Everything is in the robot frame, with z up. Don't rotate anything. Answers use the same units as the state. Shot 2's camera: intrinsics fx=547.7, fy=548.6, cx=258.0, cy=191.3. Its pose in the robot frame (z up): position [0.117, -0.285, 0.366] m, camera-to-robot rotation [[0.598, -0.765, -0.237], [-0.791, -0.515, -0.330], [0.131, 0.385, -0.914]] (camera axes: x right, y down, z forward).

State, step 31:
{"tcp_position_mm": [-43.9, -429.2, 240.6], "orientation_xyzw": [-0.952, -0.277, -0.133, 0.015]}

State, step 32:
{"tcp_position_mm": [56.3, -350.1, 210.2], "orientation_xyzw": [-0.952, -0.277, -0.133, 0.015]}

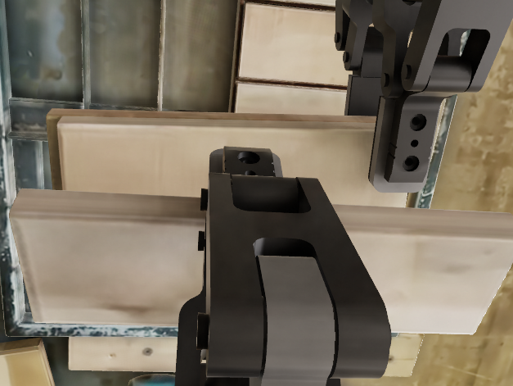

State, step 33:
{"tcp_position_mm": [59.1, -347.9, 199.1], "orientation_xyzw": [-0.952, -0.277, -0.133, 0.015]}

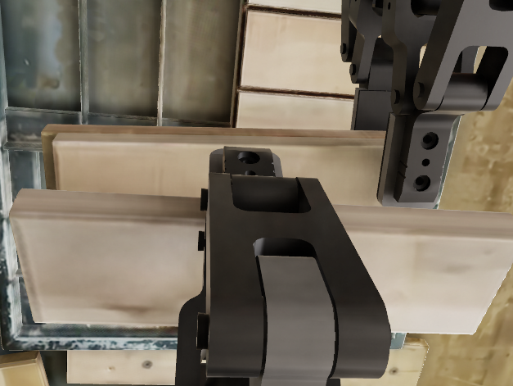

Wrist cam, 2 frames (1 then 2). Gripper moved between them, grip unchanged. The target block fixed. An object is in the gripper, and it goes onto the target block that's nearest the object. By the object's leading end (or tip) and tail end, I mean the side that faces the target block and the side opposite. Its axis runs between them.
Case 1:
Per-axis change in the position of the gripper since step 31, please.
[103.0, 81.3, -41.5]

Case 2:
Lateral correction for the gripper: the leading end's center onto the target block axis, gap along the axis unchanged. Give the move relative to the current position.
[-1.3, 1.5, 0.0]

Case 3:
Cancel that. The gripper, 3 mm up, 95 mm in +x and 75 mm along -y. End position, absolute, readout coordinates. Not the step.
[154.1, -422.9, 202.1]

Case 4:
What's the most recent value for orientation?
[-0.952, -0.277, -0.133, 0.015]
